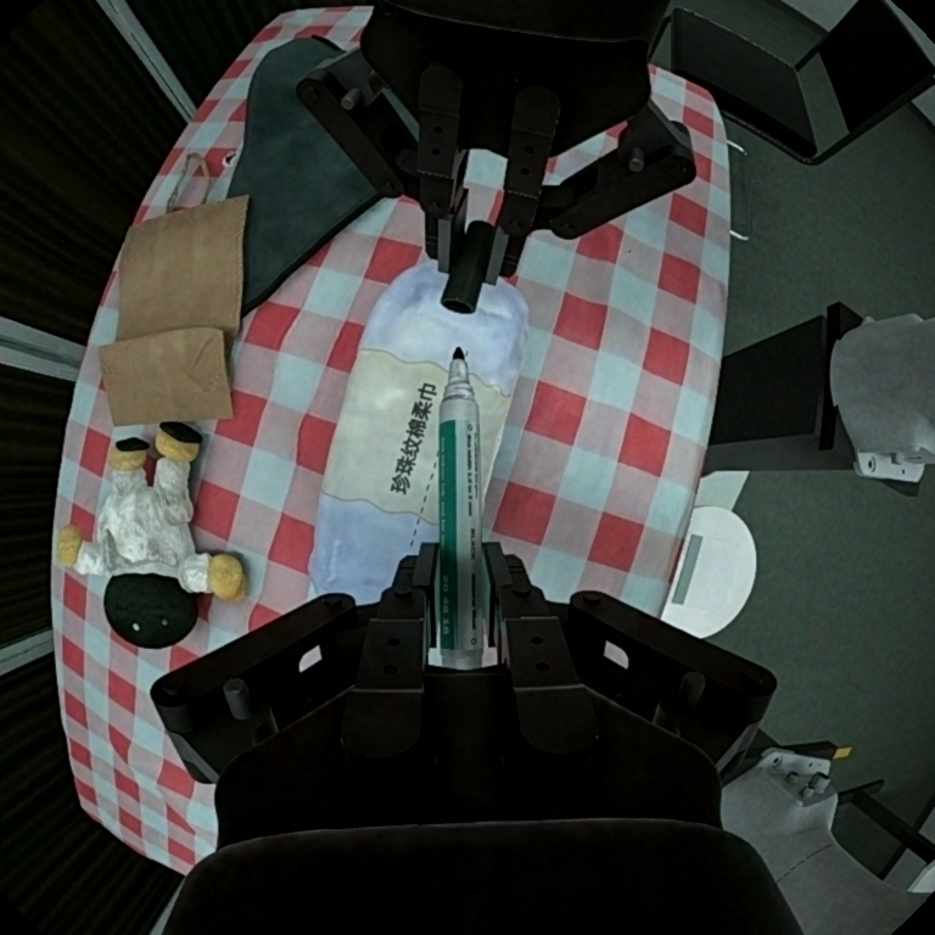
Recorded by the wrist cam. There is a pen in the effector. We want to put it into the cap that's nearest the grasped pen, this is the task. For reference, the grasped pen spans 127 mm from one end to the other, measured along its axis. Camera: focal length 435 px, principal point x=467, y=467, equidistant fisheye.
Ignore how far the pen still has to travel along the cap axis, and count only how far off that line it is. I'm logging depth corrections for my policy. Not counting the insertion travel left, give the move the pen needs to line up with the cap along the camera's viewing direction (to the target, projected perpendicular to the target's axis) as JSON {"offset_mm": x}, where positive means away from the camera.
{"offset_mm": 5.3}

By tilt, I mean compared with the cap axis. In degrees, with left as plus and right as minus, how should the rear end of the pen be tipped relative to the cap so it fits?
+14°

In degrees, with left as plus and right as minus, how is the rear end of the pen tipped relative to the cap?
-14°

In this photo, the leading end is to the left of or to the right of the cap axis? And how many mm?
Right, 5.4 mm

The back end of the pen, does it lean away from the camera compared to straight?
No

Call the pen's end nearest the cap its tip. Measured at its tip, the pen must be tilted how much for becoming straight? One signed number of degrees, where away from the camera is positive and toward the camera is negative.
-16°
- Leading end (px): x=458, y=347
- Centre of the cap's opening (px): x=457, y=306
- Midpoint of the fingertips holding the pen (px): x=460, y=574
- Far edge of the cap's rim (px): x=456, y=311
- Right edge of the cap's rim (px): x=471, y=310
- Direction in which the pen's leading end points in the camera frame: [-0.02, -0.97, 0.25]
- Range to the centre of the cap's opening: 19.5 cm
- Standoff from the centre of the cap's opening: 19.5 mm
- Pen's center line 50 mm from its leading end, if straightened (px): x=425, y=462
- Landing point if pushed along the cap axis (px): x=470, y=306
